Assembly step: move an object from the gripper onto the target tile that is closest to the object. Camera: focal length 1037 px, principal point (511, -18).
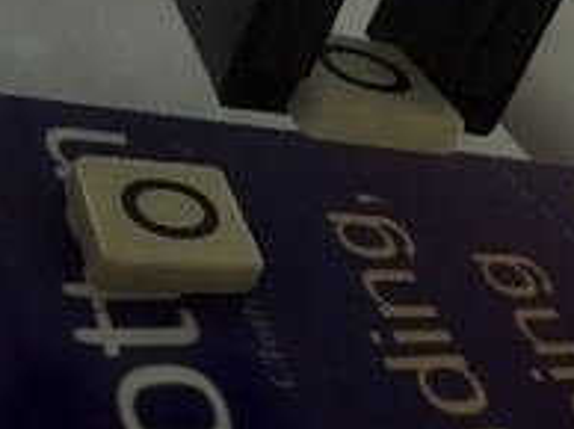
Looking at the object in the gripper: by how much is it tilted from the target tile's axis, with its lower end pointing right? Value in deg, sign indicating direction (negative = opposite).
3

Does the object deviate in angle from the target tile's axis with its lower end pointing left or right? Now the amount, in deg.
3 degrees right

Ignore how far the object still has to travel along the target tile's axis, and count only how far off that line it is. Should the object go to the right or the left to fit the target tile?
It should go to the left.

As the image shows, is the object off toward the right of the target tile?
Yes

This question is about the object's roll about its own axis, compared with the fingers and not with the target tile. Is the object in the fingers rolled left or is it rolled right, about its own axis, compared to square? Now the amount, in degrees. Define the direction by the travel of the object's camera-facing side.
1 degree left

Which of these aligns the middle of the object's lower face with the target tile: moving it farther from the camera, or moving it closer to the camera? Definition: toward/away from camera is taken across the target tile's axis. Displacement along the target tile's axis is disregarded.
Farther

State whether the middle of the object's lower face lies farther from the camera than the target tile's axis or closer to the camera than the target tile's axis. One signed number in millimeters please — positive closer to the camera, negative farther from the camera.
1.9

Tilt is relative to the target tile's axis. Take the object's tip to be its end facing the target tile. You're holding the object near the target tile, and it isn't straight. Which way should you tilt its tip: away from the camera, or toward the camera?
away

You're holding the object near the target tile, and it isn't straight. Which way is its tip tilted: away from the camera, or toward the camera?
toward

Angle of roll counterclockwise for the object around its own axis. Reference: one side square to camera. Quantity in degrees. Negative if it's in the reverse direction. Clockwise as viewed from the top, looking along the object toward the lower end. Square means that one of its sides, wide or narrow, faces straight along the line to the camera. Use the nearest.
34
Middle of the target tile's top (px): (171, 207)
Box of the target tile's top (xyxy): [72, 149, 270, 266]
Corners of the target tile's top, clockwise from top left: (72, 149), (223, 164), (270, 266), (106, 261)
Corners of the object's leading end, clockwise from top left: (243, 48), (384, 73), (456, 157), (303, 138)
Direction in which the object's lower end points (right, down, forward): [-0.41, 0.89, 0.21]
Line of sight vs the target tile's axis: 56 degrees
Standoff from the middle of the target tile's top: 22.7 mm
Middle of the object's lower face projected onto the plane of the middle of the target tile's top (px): (268, 260)
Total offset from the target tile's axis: 13.0 mm
